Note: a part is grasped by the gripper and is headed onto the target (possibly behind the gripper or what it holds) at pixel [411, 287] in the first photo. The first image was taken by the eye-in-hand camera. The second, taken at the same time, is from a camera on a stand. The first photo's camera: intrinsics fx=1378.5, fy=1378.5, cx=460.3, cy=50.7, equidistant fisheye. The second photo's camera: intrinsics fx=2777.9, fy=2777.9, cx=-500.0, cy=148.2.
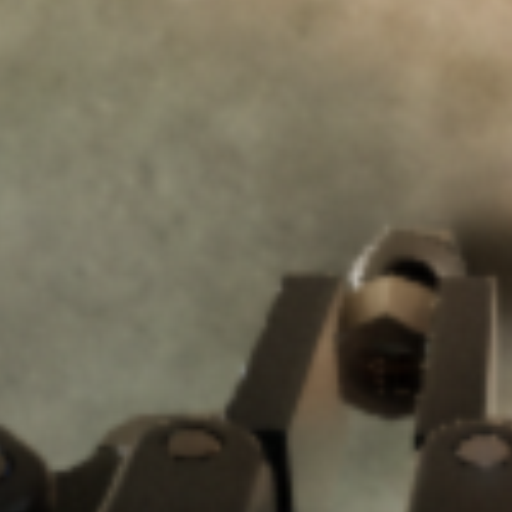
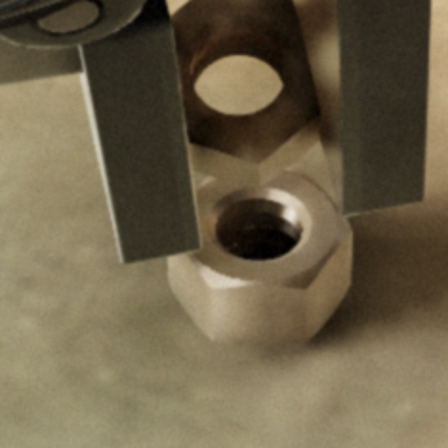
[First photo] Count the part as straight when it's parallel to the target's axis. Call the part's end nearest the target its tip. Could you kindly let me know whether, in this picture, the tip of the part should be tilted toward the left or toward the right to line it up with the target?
The tip should be tilted toward the left.
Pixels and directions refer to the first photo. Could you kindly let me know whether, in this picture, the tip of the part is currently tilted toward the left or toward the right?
The tip is tilted toward the right.
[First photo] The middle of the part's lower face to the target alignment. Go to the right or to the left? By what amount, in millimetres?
1.9 mm right
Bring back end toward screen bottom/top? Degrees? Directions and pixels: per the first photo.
Toward screen top, 27°
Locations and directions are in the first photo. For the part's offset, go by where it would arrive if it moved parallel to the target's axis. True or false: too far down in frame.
True
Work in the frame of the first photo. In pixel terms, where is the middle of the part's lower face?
[395, 326]
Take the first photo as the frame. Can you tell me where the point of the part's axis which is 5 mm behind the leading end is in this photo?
[390, 352]
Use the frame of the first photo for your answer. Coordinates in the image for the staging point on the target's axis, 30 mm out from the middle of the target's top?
[410, 332]
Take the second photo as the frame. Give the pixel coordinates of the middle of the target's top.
[258, 223]
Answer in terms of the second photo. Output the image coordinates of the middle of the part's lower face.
[238, 100]
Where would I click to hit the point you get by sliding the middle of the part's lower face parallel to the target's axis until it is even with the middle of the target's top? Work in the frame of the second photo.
[240, 240]
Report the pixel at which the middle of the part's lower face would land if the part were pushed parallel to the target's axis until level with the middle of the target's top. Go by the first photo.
[397, 299]
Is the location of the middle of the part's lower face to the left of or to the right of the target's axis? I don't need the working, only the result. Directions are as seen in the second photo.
Left
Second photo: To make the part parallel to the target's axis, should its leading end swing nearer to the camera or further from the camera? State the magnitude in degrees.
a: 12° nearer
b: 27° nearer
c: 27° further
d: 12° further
b
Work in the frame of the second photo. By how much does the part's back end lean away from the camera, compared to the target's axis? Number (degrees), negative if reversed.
-27
